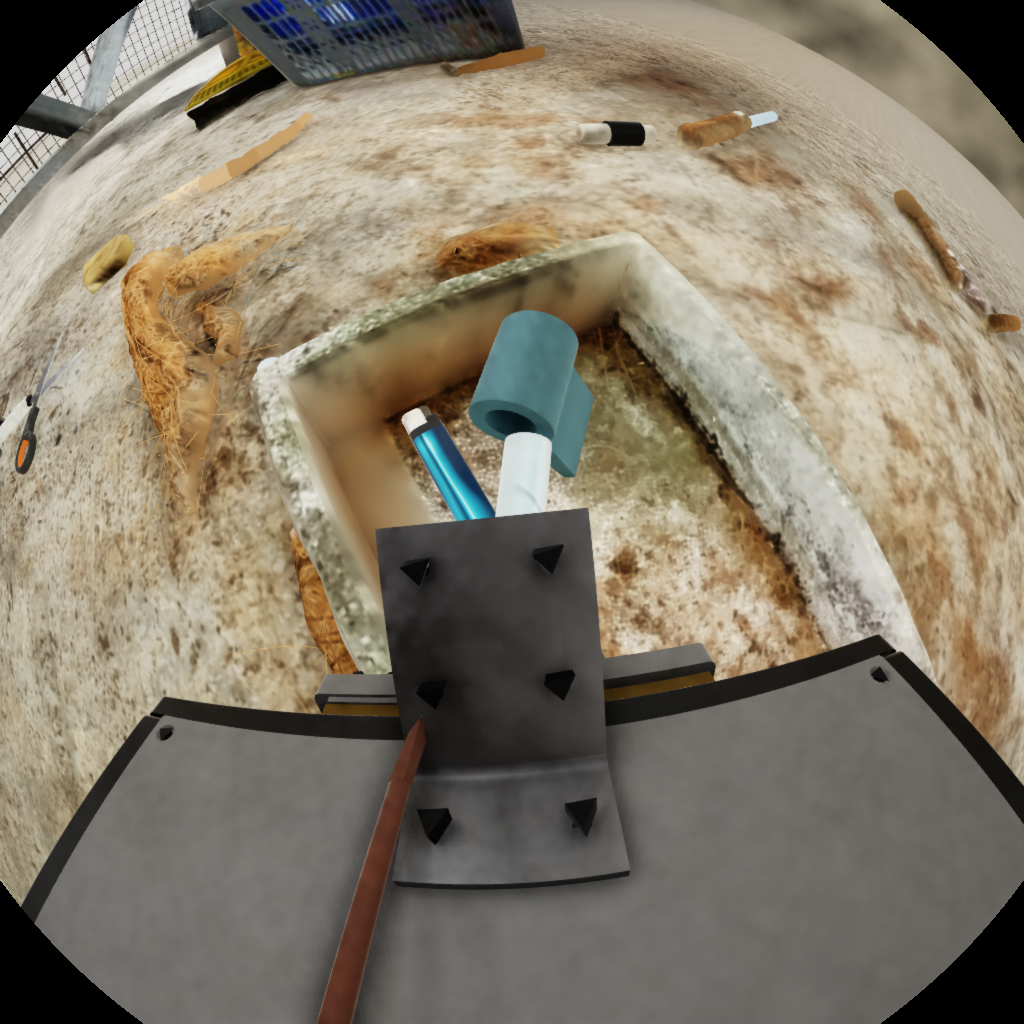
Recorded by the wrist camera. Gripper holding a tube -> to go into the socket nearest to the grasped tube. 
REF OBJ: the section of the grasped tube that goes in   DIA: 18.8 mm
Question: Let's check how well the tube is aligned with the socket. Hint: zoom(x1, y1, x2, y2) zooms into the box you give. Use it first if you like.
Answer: zoom(450, 380, 620, 550)
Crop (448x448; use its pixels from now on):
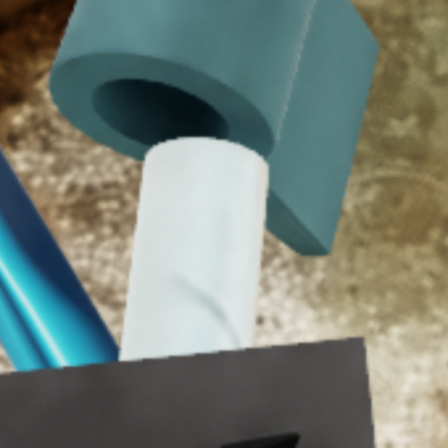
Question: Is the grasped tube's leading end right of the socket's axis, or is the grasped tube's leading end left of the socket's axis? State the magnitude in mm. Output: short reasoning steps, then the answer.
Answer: Leading end at x=206, y=164, socket at x=160, y=117
Gap along the axis ≈ 4.0 mm
Pushed straight in, it lands at x=213, y=141
Its miss has a component of 58.1 px right
Scale that way ≈ 6.56 px/mm
Offset = 58.1 / 6.56 = 8.9 mm
Answer: 8.9 mm right
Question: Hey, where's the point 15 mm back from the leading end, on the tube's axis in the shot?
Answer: x=197, y=255
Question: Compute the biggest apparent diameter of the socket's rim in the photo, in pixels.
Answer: 144
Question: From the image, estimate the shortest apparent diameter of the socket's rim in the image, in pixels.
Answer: 64
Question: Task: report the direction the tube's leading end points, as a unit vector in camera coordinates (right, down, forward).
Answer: [0.11, -0.96, 0.26]
